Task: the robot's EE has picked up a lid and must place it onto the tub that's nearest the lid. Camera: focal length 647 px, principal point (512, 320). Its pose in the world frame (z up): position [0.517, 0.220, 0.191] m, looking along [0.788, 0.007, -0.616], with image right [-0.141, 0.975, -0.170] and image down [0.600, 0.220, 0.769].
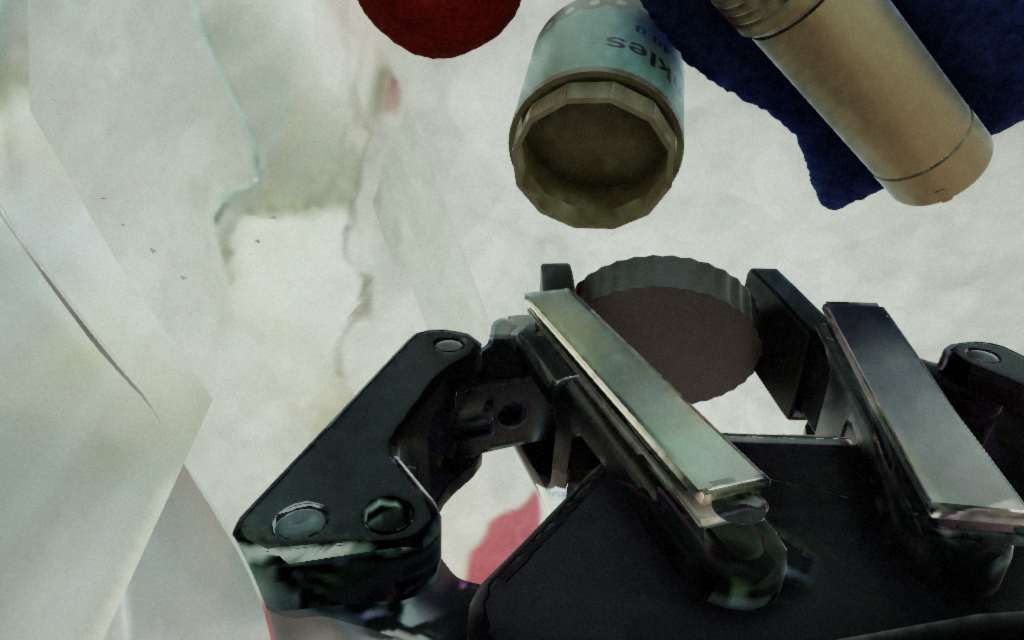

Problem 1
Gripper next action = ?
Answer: Shift the lid 20.4 mm to the left and 23.8 mm toward the viewer. Then guide it straight on.
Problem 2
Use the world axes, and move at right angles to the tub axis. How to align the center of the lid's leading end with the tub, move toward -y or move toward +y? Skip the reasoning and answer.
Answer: -y
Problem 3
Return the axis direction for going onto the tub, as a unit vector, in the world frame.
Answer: [0.00, 0.00, -1.00]
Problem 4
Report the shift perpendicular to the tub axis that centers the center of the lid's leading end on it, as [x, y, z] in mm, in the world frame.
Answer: [-18.9, -25.0, 0.0]
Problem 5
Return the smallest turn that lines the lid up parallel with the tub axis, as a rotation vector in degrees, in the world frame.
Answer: [0, 0, 0]
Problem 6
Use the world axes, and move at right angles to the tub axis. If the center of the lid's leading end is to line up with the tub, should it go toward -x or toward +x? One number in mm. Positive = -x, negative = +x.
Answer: +18.9
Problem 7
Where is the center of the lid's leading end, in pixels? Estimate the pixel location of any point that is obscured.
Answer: (658, 322)
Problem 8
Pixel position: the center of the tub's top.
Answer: (591, 170)
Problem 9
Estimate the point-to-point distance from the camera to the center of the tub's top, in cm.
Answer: 17.5 cm
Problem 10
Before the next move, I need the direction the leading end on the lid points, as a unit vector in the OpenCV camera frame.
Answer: [0.16, -0.77, 0.62]
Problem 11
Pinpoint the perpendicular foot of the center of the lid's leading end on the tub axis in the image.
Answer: (579, 250)
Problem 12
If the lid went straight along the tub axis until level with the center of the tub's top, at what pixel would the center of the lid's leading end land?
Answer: (661, 241)
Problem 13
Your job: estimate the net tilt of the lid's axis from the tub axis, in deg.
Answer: 0.5°
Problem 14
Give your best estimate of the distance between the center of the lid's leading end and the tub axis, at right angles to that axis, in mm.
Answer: 31.3 mm
